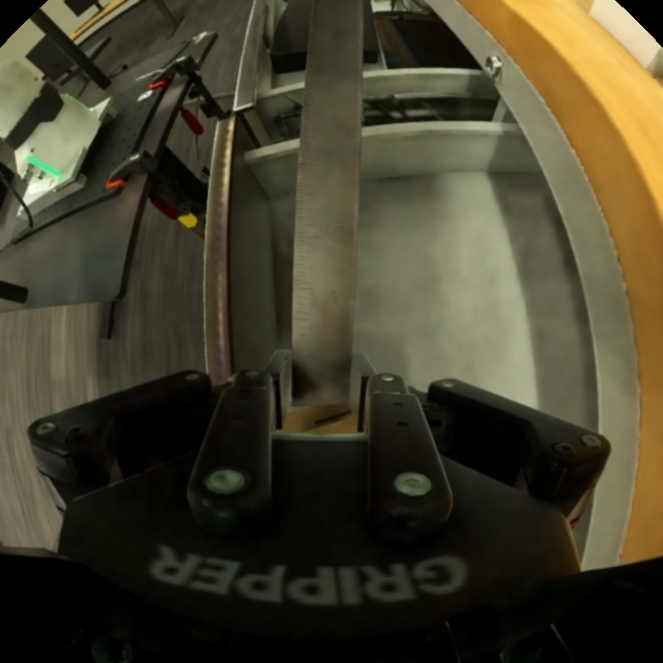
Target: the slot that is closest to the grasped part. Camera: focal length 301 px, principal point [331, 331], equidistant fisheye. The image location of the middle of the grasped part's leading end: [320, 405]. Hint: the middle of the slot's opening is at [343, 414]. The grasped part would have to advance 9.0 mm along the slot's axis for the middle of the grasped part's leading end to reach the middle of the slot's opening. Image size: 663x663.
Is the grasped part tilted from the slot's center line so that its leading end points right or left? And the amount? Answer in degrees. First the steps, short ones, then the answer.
Leading end at [320, 405]
50 mm back along its center line: [324, 292]
If it were straight, that would be at [291, 296]
The difference has a component of 32.4 px right
At about 2.46 px/mm, that's 32.4 / 2.46 = 13.2 mm
Its tail end leans asin(13.2 / 50) = 15° that way, so its leading end points left
Final answer: Left, 15°
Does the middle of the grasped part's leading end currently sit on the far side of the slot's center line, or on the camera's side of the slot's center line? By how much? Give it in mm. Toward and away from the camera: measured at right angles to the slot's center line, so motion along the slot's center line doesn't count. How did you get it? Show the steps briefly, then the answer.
Leading end at [320, 405], slot at [343, 414]
Gap along the axis ≈ 9.0 mm
Pushed straight in, it lands at [325, 421]
Its miss has a component of 2.7 px towards the camera
Scale that way ≈ 1.02 px/mm
Offset = 2.7 / 1.02 = 2.6 mm
Final answer: Camera's side, 2.6 mm
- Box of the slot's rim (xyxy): [314, 403, 373, 424]
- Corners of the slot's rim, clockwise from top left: [314, 421], [370, 403], [373, 406], [315, 424]
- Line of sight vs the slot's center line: 62°
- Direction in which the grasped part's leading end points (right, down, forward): [-0.04, 0.97, 0.22]
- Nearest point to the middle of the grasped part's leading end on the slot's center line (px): [339, 397]
